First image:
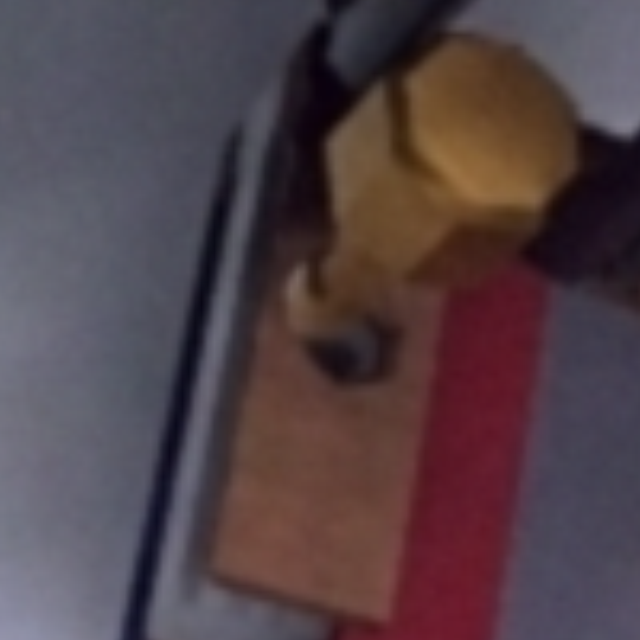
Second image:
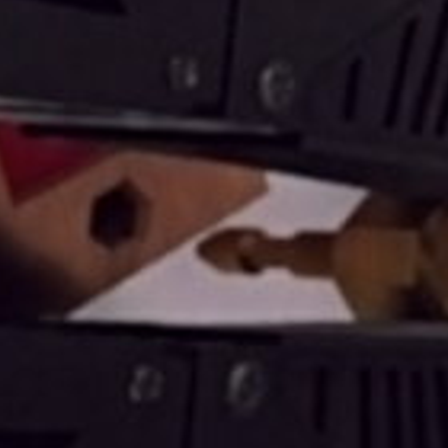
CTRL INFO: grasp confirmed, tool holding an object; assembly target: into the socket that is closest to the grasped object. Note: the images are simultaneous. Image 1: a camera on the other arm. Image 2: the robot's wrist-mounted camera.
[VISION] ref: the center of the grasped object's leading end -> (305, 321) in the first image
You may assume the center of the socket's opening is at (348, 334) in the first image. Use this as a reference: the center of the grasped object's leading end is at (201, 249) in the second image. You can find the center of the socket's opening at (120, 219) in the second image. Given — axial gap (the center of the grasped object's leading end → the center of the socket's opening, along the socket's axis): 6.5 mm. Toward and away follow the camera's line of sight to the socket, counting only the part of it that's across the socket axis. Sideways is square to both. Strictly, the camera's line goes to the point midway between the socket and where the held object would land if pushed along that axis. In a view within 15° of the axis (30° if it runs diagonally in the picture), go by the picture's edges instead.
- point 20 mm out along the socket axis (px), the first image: (439, 234)
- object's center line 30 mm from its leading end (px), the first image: (456, 161)
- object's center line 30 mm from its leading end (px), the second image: (418, 259)
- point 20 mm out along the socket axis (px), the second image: (266, 229)
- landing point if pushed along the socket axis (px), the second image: (155, 246)
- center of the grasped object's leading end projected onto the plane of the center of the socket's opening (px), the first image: (277, 352)
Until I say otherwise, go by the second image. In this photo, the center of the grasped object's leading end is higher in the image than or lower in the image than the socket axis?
lower
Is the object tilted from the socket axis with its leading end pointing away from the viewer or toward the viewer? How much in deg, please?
away, 0.9°
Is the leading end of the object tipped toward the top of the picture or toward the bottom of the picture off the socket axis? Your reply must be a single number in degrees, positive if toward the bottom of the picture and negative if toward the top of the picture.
+1.0
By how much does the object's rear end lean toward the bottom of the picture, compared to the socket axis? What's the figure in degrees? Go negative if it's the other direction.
-1.0
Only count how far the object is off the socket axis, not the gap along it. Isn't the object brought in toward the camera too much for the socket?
No
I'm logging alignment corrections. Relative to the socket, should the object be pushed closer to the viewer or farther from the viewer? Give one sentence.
It should be pushed closer to the viewer.
